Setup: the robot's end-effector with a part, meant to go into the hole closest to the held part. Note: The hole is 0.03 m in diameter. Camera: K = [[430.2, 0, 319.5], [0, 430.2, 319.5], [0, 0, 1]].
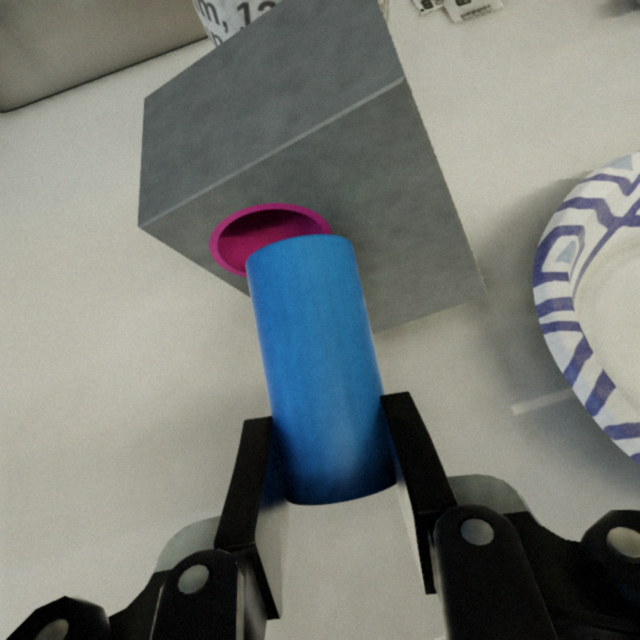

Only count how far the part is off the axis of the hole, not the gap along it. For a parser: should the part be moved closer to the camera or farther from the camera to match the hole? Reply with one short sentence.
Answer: It should be moved farther from the camera.

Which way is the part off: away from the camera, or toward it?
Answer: toward

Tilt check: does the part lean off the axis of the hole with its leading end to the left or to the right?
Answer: left

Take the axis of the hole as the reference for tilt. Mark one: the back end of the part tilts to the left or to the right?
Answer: right

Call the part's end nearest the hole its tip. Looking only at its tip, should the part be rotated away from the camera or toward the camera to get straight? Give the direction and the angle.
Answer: Away from the camera, 16°

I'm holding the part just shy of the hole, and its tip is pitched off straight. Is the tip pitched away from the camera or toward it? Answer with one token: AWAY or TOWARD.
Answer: TOWARD

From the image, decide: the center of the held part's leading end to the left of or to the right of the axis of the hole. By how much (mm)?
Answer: right, 6.9 mm

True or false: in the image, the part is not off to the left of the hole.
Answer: True
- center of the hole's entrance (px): (272, 245)
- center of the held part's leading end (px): (298, 254)
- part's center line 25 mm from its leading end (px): (316, 345)
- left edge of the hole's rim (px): (218, 252)
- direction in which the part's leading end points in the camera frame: [-0.19, -0.97, 0.17]
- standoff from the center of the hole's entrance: 5.7 mm
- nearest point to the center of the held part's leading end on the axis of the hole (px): (274, 262)
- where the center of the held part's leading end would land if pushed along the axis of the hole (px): (296, 238)
